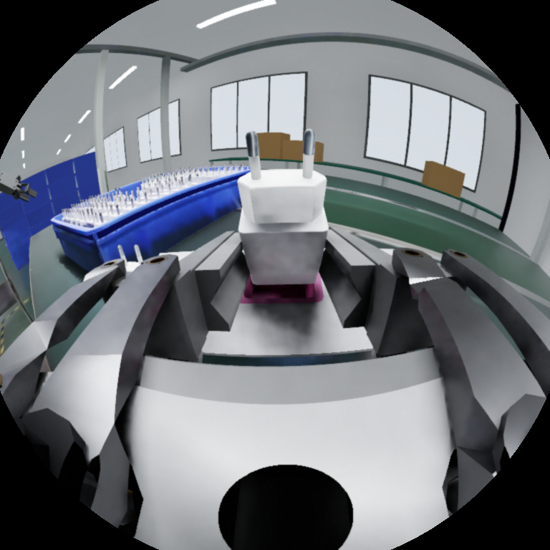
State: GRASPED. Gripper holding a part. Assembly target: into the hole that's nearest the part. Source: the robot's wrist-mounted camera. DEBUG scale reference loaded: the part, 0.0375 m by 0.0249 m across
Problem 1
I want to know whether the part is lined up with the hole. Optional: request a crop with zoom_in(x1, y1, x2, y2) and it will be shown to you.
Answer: zoom_in(120, 40, 400, 320)
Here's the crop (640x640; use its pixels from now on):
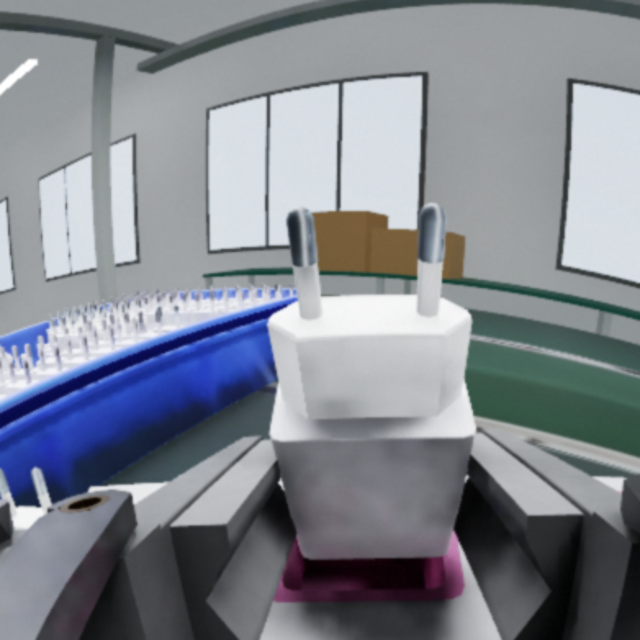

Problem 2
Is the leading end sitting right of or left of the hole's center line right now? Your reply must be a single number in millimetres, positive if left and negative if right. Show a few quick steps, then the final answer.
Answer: Leading end at (374, 518), hole at (362, 541)
Gap along the axis ≈ 6.8 mm
Pushed straight in, it lands at (374, 533)
Its miss has a component of 11.1 px right
Scale that way ≈ 3.68 px/mm
Offset = 11.1 / 3.68 = 3.0 mm
Answer: -3.0

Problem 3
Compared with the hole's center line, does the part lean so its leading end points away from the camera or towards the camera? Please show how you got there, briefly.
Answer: Leading end at (374, 518)
50 mm back along its center line: (370, 361)
If it were straight, that would be at (376, 352)
The difference has a component of 8.1 px towards the camera
At about 2.87 px/mm, that's 8.1 / 2.87 = 2.8 mm
Its tail end leans asin(2.8 / 50) = 3° that way, so its leading end points away from the camera
Answer: away

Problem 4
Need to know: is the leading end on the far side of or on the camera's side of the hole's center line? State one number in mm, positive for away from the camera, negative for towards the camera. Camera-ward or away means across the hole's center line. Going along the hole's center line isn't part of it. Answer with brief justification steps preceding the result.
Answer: Leading end at (374, 518), hole at (362, 541)
Gap along the axis ≈ 6.8 mm
Pushed straight in, it lands at (374, 533)
Its miss has a component of 7.7 px away from the camera
Scale that way ≈ 3.0 px/mm
Offset = 7.7 / 3.0 = 2.6 mm
Answer: +2.6

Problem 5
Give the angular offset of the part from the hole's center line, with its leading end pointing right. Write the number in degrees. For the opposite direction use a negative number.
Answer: +1

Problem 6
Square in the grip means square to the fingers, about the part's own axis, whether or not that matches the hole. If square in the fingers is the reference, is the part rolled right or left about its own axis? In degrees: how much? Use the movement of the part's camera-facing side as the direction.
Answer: 0°

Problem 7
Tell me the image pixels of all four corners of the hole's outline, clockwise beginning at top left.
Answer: (289, 500), (435, 498), (446, 588), (280, 590)

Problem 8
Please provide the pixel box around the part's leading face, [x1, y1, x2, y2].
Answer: [300, 480, 450, 561]

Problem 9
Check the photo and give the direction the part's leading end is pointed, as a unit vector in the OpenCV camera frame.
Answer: [0.05, 0.54, 0.84]

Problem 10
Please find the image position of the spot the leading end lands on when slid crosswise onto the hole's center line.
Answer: (362, 526)

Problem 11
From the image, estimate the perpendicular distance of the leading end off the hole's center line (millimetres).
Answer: 4.0 mm
